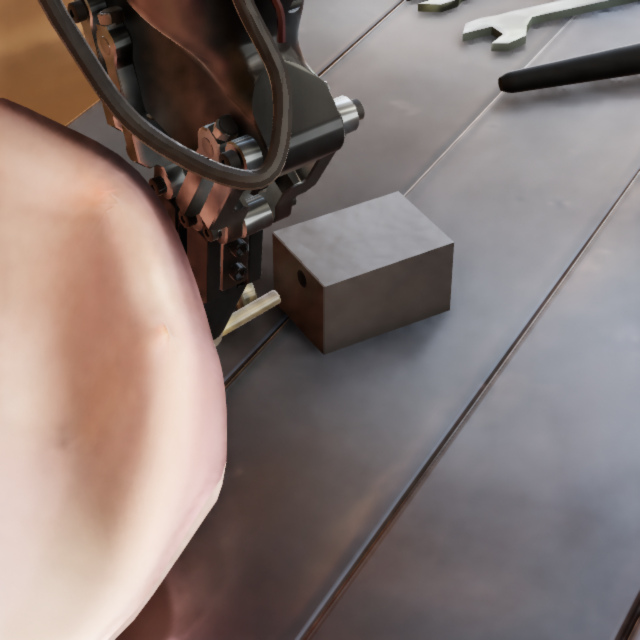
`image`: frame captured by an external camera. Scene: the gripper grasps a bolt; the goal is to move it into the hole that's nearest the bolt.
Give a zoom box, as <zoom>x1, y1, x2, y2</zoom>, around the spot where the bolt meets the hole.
<zoom>180, 220, 360, 400</zoom>
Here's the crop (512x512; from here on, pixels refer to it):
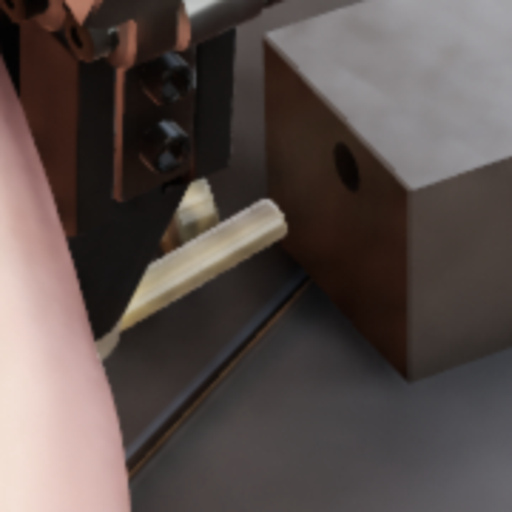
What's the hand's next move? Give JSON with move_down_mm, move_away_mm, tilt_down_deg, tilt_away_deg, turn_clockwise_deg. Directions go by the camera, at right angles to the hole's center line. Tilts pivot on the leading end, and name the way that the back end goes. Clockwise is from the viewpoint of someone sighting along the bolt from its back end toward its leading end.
{"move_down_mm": -2.8, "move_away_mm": 5.6, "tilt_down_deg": -11, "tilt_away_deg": 0, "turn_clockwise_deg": 0}
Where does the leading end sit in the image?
(275,216)
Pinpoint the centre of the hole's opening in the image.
(346,167)
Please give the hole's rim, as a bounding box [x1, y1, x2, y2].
[333, 141, 359, 192]
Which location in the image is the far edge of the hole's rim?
(336,170)
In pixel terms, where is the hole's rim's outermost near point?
(356,163)
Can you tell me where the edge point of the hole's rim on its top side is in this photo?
(338,141)
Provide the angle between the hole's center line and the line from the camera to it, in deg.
67
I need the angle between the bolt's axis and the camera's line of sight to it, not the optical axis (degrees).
69
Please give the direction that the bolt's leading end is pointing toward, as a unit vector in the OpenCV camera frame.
[0.80, -0.47, 0.38]
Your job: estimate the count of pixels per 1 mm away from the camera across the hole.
3.2
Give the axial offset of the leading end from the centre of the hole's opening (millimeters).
12.8
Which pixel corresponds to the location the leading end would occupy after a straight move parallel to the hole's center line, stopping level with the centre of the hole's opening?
(371,183)
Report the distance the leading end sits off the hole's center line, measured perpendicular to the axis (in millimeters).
6.3
